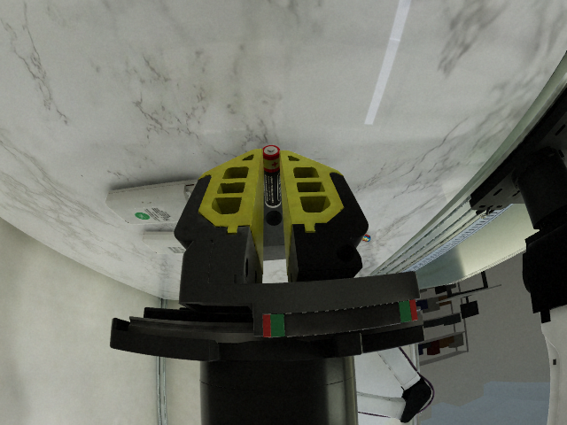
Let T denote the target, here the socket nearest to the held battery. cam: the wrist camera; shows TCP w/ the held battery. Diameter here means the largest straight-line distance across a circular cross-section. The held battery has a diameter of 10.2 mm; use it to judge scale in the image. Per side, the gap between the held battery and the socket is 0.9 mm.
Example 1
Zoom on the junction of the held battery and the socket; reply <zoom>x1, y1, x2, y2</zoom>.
<zoom>240, 140, 340, 240</zoom>
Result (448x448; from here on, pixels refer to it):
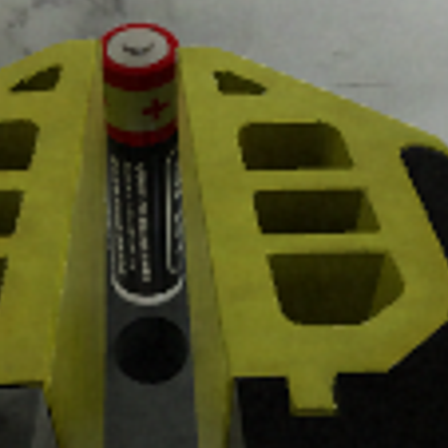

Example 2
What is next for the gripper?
Tilt the held battery's back end 10° toward the camera, pivoting on its leading end. Shift the held battery 1.9 mm toward the camera. Then push it straight in.
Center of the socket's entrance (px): (151, 349)
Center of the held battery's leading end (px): (148, 281)
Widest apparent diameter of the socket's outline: 76 px
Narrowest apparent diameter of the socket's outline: 68 px
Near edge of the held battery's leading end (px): (150, 308)
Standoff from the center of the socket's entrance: 18.8 mm
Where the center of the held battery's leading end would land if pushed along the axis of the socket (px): (152, 338)
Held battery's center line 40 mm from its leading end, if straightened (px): (136, 112)
